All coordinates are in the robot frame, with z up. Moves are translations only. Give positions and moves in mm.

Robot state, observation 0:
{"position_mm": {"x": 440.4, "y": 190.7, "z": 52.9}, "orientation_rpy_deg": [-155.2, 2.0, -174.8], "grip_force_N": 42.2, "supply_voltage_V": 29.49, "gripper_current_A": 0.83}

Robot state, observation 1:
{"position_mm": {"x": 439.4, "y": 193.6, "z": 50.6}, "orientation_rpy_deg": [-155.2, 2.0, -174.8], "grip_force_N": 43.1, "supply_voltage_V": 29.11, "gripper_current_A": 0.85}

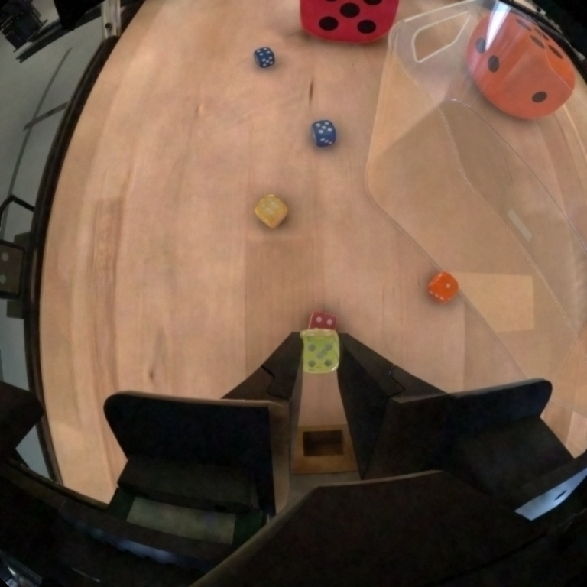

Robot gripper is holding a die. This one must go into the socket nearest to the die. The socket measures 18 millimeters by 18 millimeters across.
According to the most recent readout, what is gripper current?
0.85 A

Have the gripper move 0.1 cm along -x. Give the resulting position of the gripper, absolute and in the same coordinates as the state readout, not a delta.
{"x": 438.4, "y": 193.6, "z": 50.6}
